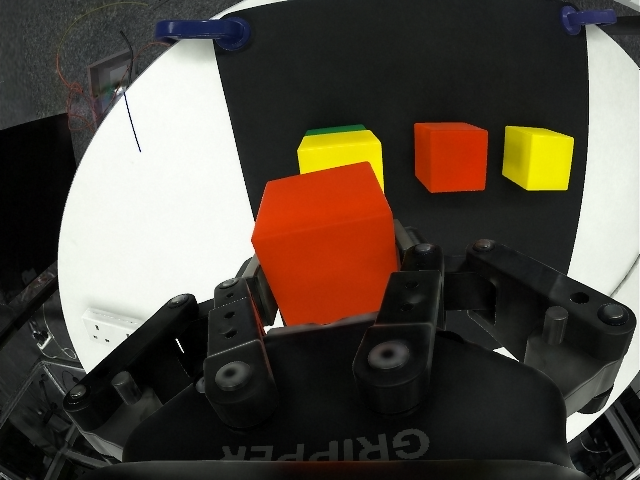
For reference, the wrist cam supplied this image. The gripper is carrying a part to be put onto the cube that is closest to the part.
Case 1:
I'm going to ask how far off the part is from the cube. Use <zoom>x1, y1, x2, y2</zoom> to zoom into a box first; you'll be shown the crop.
<zoom>210, 90, 430, 310</zoom>
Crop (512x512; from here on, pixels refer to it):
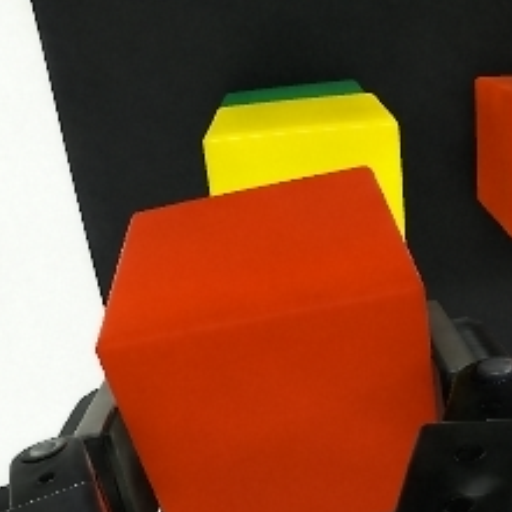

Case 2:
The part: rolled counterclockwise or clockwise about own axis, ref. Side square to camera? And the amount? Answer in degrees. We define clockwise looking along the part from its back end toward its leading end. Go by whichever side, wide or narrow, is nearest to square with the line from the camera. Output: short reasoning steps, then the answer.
Across its leading end, its midline runs from [163, 312] to [387, 268]
Square to the camera, that would run from [159, 300] to [388, 280]
So it's rolled about 7° counterclockwise
Final answer: counterclockwise, 7°

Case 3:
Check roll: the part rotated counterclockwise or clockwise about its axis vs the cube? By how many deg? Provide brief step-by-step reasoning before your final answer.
Across its leading end, its midline runs from [163, 312] to [387, 268]
Matched to the cube, that would run from [160, 303] to [388, 277]
So it's rolled about 6° counterclockwise
Final answer: counterclockwise, 6°

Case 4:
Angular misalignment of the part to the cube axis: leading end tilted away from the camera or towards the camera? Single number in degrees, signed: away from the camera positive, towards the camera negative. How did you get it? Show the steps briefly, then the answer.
If it were straight, the part would be seen about 22° from end-on
It's seen about 30° from end-on
Its back end leans 30 - 22 = 8° away from the camera, so its leading end points towards the camera
Final answer: -8

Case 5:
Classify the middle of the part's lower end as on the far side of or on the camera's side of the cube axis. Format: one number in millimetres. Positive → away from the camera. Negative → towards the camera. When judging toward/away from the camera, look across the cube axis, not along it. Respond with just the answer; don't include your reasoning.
3.4

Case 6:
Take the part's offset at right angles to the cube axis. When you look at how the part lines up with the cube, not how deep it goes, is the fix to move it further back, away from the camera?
No

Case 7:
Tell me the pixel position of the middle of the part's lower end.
[274, 290]

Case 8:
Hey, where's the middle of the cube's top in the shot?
[309, 221]

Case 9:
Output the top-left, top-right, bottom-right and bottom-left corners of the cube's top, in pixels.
[201, 138], [398, 118], [408, 300], [227, 317]

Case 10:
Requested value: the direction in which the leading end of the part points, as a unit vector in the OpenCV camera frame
[-0.02, -0.57, 0.82]

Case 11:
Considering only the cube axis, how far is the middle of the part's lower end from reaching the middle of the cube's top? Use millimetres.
36.8 mm

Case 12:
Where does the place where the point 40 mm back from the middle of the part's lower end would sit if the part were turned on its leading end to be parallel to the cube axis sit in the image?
[273, 381]

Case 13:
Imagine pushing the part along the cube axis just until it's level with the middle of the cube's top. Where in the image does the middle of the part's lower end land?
[274, 236]
